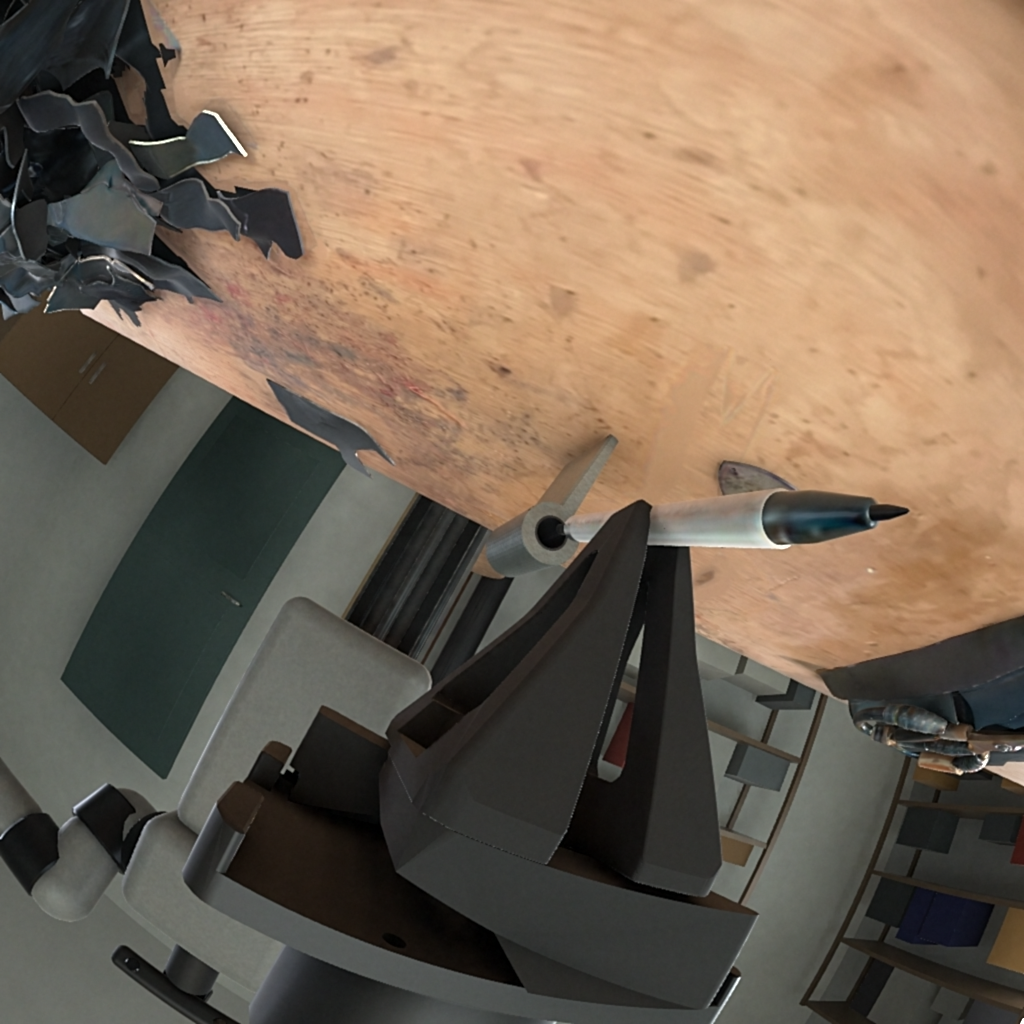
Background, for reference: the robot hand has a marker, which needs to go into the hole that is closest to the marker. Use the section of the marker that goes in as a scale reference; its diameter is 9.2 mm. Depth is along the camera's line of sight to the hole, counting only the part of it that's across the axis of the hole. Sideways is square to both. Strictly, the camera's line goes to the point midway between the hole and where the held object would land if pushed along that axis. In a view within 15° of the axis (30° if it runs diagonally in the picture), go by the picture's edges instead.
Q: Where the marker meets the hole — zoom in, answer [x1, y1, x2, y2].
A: [500, 460, 610, 570]
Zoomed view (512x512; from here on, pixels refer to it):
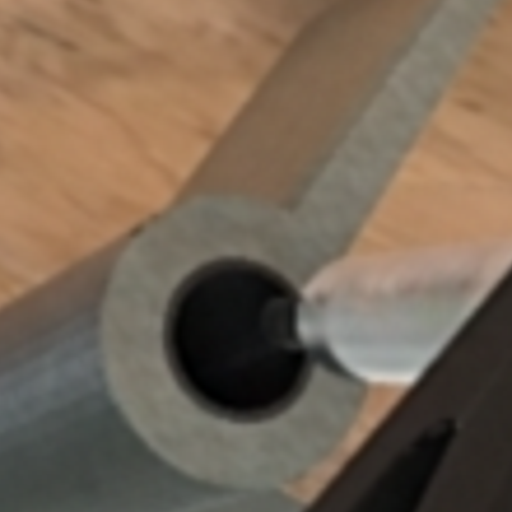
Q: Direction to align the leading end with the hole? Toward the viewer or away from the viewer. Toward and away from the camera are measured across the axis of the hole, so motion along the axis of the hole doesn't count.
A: Toward
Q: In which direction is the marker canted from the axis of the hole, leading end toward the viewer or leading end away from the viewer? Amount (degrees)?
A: 12° away
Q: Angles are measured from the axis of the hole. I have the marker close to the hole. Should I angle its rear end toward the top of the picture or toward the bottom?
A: Top
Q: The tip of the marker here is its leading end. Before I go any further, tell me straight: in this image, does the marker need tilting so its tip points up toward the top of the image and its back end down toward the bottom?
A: No
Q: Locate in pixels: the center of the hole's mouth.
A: (240, 340)
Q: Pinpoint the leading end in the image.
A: (281, 322)
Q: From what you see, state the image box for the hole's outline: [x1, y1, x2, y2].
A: [172, 267, 307, 413]
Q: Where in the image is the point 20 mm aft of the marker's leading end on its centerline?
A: (356, 318)
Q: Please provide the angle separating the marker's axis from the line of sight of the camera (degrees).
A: 16
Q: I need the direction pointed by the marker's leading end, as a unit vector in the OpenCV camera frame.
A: [-0.18, 0.04, 0.98]
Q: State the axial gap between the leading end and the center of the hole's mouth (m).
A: 0.0023
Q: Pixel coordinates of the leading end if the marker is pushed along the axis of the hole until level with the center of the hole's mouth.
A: (270, 327)
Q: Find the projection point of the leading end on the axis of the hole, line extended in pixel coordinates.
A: (252, 335)
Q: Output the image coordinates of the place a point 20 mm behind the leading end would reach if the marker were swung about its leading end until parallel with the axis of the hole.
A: (394, 272)
